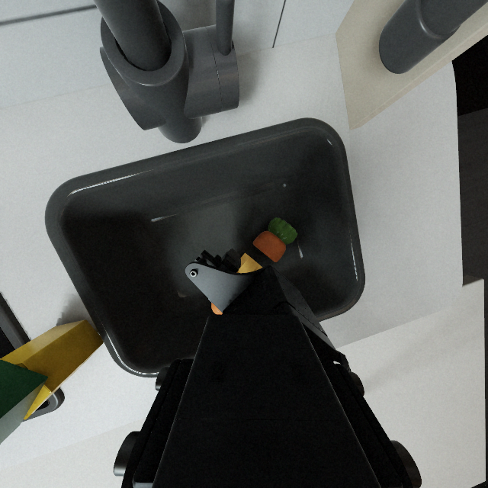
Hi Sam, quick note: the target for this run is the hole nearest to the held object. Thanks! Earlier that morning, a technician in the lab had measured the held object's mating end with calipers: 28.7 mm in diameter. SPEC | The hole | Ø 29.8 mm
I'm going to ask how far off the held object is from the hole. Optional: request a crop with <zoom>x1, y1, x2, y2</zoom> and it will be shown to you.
<zoom>180, 200, 300, 320</zoom>
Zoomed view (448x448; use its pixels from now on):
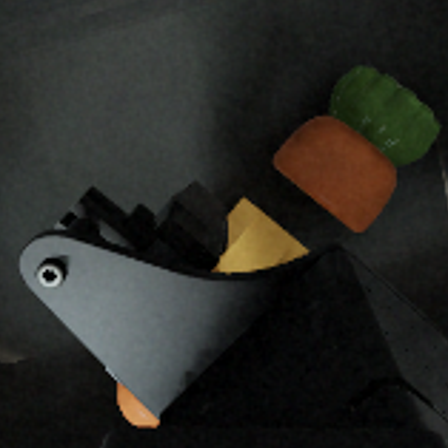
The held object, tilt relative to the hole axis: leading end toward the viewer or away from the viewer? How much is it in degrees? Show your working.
Leading end at [285, 231]
50 mm back along its center line: [172, 369]
If it were straight, that would be at [175, 364]
The difference has a component of 6.1 px toward the viewer
At about 1.4 px/mm, that's 6.1 / 1.4 = 4.4 mm
Its back end leans asin(4.4 / 50) = 5° that way, so its leading end points away from the viewer
Answer: away, 5°
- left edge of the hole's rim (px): [276, 168]
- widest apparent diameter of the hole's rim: 97 px
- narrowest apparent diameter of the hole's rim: 1 px
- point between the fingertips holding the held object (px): [246, 268]
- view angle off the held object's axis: 90°
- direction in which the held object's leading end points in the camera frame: [0.64, -0.77, 0.05]
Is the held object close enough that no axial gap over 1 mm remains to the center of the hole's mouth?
no
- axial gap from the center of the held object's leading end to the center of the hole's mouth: 12.4 mm
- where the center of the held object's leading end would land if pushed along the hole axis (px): [313, 197]
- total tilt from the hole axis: 5°
